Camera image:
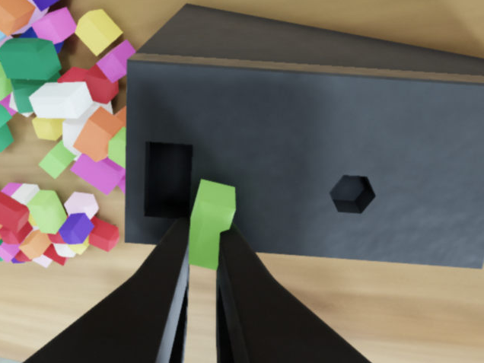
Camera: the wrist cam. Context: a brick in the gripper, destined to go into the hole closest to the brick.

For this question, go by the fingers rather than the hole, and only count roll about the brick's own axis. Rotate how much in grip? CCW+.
+12°
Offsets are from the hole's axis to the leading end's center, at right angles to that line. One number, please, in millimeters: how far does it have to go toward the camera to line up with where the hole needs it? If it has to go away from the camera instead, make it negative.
+4.6 mm
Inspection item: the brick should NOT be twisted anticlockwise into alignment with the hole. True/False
False
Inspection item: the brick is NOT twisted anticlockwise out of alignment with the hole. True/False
True
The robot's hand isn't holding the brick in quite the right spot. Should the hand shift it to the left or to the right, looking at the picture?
It should shift it to the left.
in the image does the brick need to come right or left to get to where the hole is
left
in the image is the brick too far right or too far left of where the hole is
too far right
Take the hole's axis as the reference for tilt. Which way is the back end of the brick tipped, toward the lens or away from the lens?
Away from the lens
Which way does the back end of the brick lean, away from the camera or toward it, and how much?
Away from the camera, 5 degrees.
